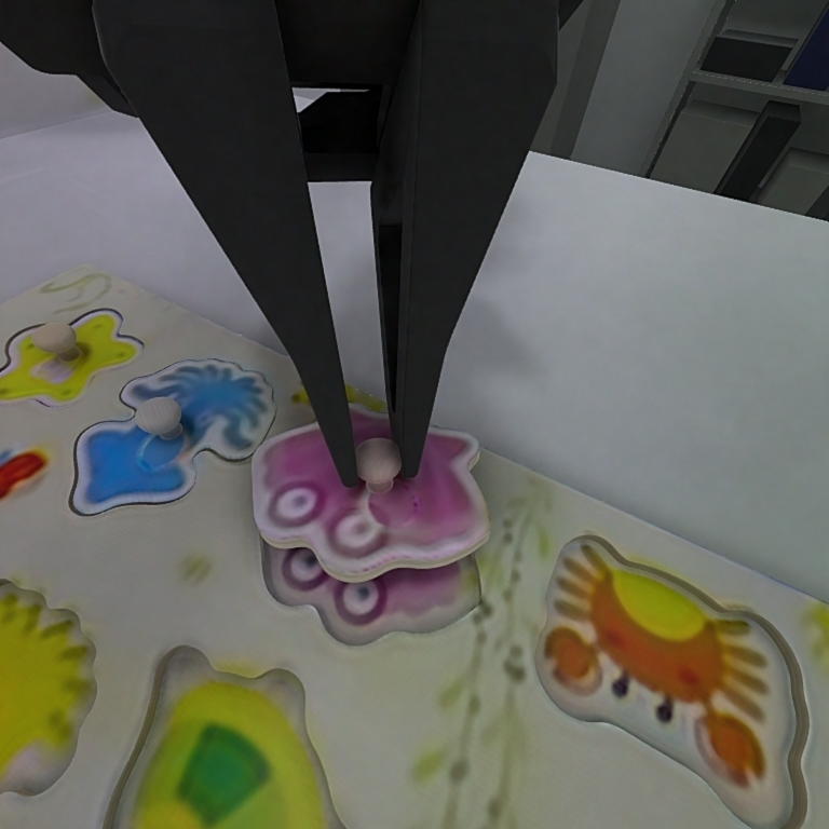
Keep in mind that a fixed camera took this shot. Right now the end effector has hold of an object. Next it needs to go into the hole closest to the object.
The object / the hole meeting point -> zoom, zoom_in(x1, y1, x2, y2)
zoom_in(160, 360, 540, 740)
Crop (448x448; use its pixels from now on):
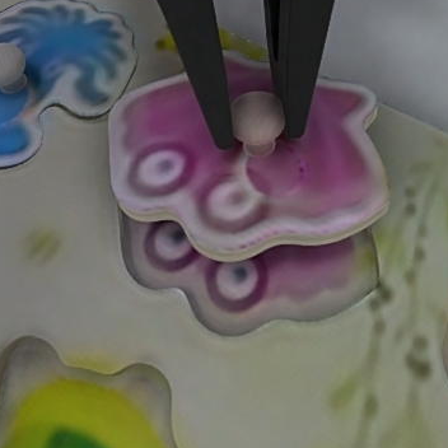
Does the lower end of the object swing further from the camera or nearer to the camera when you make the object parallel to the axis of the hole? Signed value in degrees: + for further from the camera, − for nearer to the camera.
13
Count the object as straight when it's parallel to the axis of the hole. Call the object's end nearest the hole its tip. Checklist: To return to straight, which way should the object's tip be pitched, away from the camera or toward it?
The tip should be pitched 13° away from the camera.
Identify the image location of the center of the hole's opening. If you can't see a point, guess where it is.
(248, 202)
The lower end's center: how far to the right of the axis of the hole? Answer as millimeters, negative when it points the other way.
1.5
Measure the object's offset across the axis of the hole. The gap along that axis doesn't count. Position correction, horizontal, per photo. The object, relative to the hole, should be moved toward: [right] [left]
Left
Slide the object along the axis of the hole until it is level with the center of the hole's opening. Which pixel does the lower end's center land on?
(251, 170)
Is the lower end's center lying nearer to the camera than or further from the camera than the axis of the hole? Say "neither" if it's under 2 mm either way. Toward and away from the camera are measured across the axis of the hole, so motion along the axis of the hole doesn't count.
Further
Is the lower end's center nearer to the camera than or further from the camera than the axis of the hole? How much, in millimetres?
Further, 8.0 mm
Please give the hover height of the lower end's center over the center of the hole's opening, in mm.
13.3 mm
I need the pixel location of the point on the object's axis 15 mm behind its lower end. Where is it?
(243, 95)
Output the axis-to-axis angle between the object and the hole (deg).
13°
